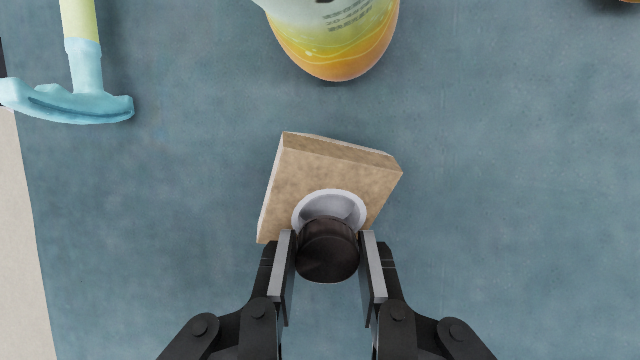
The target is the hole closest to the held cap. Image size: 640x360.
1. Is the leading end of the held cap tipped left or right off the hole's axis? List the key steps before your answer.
Leading end at (325,240)
10 mm back along its center line: (326,252)
If it were straight, that would be at (328,256)
The difference has a component of 1.7 px left
At about 2.06 px/mm, that's 1.7 / 2.06 = 0.8 mm
Its rear end leans asin(0.8 / 10) = 5° that way, so its leading end points right
=> Right
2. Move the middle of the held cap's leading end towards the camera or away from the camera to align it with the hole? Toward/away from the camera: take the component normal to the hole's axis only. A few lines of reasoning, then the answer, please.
Leading end at (325,240), hole at (328,218)
Gap along the axis ≈ 4.9 mm
Pushed straight in, it lands at (324,233)
Its miss has a component of 13.4 px away from the camera
Scale that way ≈ 1.3 px/mm
Offset = 13.4 / 1.3 = 10.3 mm
=> Towards
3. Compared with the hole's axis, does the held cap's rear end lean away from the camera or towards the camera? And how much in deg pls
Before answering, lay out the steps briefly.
If it were straight, the held cap would be seen about 51° from end-on
It's seen about 36° from end-on
Its rear end leans 51 - 36 = 15° towards the camera, so its leading end points away from the camera
=> Towards, 15°
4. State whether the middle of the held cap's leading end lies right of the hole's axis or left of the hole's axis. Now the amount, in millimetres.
Left, 3.6 mm
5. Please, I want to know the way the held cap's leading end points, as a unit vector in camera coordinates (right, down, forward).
[0.00, -0.39, 0.92]
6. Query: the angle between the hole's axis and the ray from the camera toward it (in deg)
47°
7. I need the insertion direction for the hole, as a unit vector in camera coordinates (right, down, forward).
[-0.13, -0.61, 0.79]
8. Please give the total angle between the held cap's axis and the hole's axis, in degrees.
16°
